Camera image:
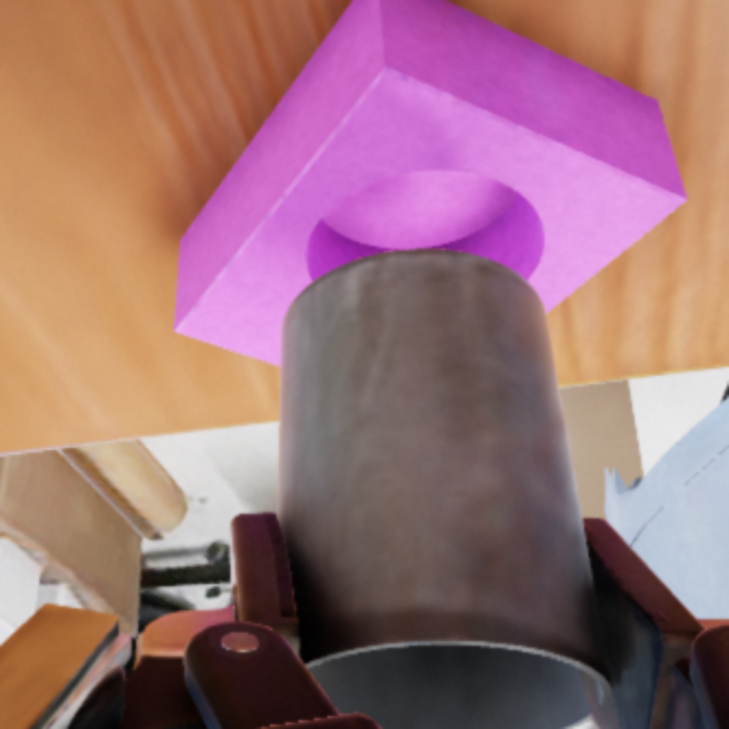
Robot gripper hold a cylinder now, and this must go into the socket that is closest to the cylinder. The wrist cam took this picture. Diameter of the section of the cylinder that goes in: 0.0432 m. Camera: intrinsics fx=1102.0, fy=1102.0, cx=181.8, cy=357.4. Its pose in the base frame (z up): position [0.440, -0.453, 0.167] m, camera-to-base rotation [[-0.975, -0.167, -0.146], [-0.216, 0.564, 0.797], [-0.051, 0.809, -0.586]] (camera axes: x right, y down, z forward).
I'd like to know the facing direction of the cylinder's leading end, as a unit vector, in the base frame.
[0.00, -0.02, -1.00]

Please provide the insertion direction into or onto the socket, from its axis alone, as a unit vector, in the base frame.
[0.00, 0.00, -1.00]

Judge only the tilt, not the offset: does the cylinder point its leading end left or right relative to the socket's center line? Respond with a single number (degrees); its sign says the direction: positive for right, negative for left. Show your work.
Leading end at (410, 331)
50 mm back along its center line: (432, 618)
If it were straight, that would be at (436, 616)
The difference has a component of 3.6 px left
At about 7.33 px/mm, that's 3.6 / 7.33 = 0.5 mm
Its rear end leans asin(0.5 / 50) = 1° that way, so its leading end points right
Answer: 1

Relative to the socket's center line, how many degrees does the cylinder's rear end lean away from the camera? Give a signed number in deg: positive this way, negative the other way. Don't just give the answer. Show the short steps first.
Leading end at (410, 331)
50 mm back along its center line: (432, 618)
If it were straight, that would be at (436, 616)
The difference has a component of 1.7 px farther from the camera
At about 2.86 px/mm, that's 1.7 / 2.86 = 0.6 mm
Its rear end leans asin(0.6 / 50) = 1° that way, so its leading end points closer to the camera
Answer: 1

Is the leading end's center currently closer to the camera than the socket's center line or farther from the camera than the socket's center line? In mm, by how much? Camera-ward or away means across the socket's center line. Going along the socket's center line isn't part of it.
closer, 13.6 mm

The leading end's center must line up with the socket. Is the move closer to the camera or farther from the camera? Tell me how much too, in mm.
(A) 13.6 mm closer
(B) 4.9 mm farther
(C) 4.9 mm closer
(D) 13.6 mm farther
D
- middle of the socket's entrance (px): (423, 254)
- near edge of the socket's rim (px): (416, 171)
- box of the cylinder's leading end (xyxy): [281, 246, 545, 401]
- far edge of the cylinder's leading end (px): (418, 401)
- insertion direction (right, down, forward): [0.05, -0.81, 0.59]
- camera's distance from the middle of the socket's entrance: 21.5 cm
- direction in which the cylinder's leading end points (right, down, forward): [0.06, -0.82, 0.57]
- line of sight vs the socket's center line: 49 degrees
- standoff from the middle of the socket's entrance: 28.2 mm
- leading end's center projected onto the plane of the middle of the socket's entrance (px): (399, 207)
